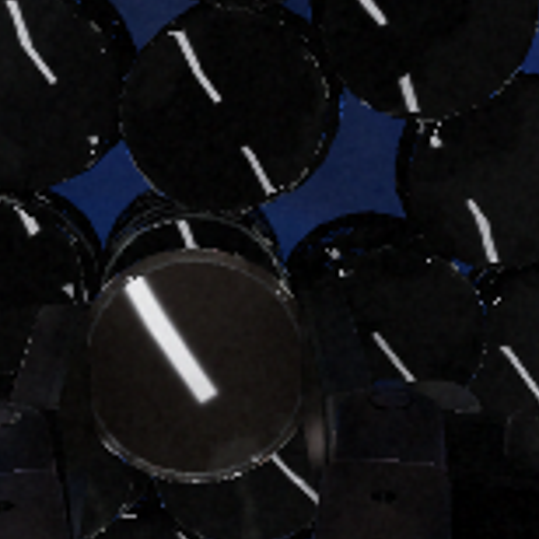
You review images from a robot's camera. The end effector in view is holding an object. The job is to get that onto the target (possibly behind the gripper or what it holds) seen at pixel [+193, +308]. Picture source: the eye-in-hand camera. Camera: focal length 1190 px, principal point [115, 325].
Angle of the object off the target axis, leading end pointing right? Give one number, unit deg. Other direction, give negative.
0

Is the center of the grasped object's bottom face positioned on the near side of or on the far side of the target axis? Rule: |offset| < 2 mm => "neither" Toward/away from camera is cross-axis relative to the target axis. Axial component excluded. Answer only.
Near side

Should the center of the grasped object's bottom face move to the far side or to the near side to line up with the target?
Far side

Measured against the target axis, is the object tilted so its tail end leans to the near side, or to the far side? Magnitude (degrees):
10 degrees to the near side
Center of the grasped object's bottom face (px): [194, 364]
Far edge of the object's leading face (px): [197, 477]
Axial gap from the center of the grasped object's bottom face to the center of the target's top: 39 mm
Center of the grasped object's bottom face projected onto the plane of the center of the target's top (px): [191, 279]
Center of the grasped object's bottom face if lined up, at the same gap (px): [196, 397]
